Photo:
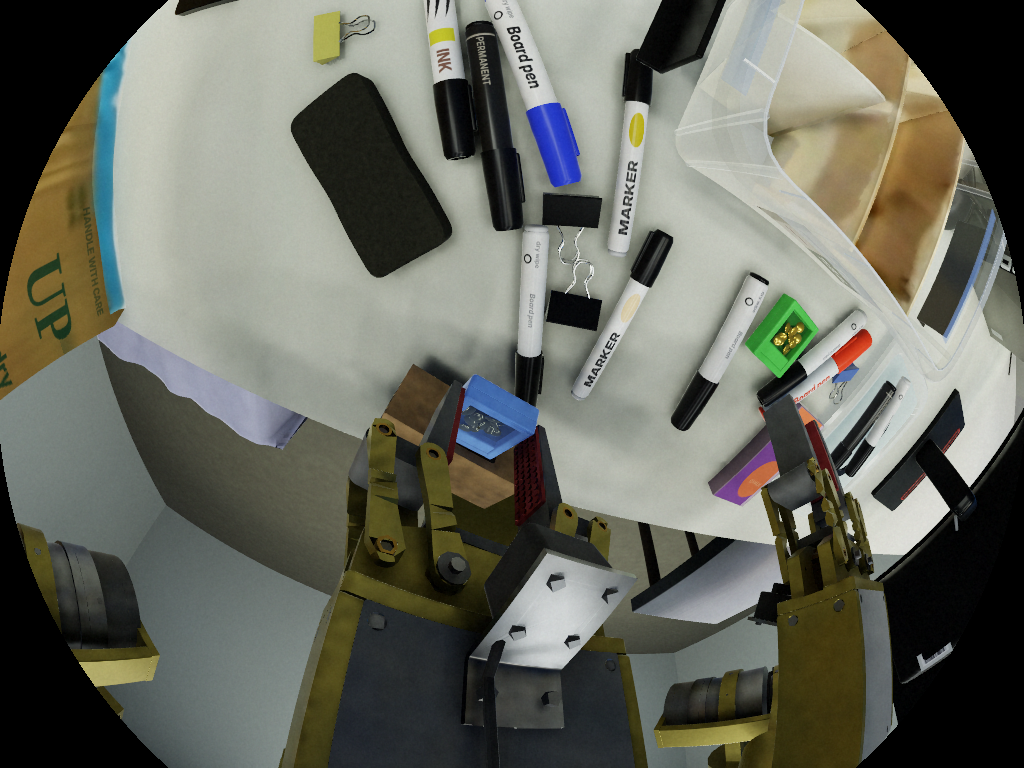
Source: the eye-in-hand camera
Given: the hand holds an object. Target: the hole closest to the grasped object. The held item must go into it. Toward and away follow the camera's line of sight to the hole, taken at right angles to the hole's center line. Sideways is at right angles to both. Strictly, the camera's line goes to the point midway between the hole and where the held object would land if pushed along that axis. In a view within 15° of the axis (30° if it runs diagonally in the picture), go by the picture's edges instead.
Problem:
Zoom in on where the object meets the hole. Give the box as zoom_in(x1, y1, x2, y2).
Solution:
zoom_in(400, 330, 550, 480)
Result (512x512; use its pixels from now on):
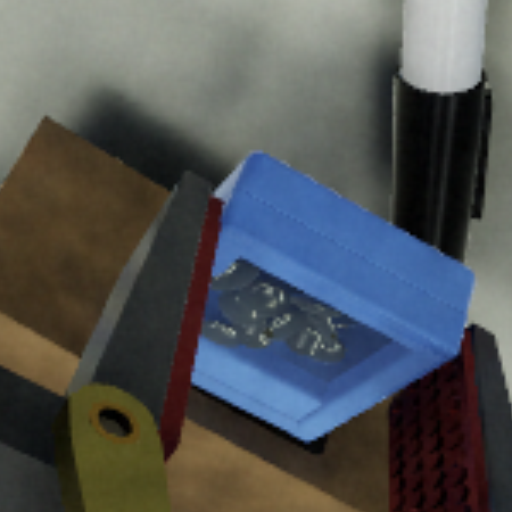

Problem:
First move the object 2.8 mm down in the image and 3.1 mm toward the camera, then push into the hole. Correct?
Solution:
No. That move goes the wrong way. Tilt the object's back end 8 degrees away from the camera, pivoting on its leading end. Move the object 2.8 mm down in the image and 3.1 mm away from the camera. Then slide it straight in.

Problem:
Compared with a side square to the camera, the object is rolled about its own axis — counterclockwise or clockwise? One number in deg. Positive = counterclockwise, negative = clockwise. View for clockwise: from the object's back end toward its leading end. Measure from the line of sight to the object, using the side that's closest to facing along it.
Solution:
27

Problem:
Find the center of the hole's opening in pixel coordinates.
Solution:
(238, 367)

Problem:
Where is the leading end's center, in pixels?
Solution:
(225, 359)

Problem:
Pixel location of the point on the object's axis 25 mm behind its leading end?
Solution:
(280, 314)

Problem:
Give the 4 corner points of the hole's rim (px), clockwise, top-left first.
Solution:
(155, 273), (343, 382), (321, 459), (122, 349)

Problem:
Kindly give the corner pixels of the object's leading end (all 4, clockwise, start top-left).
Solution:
(141, 270), (332, 371), (308, 445), (109, 344)

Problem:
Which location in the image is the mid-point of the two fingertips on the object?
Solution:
(308, 311)

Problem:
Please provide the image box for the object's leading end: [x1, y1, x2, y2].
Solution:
[109, 270, 332, 445]

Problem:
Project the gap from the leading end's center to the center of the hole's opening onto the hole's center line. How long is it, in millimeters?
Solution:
2.7 mm

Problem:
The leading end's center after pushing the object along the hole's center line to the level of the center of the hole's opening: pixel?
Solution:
(218, 364)

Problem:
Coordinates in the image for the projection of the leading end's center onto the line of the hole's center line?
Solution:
(244, 361)
